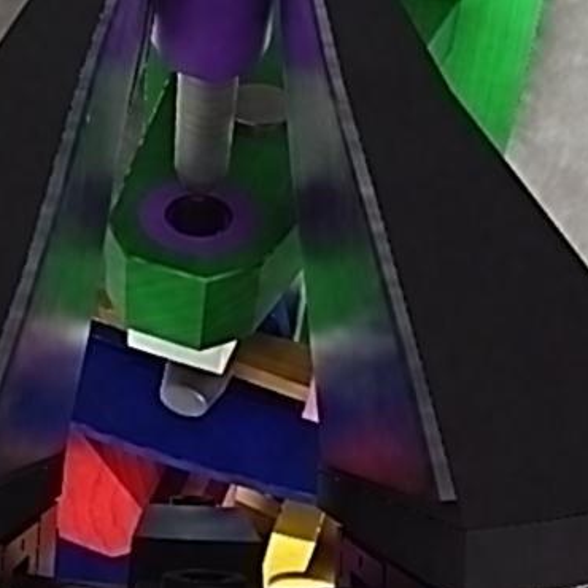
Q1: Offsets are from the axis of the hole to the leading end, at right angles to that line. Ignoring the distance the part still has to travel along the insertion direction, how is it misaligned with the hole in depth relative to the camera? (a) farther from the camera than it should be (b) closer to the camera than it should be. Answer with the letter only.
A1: a
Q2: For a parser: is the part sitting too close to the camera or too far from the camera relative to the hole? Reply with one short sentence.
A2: It is too far from the camera.
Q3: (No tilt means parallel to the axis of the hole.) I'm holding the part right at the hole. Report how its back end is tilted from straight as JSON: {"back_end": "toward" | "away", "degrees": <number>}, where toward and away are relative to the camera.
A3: {"back_end": "toward", "degrees": 16}
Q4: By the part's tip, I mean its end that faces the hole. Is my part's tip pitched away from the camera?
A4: Yes.
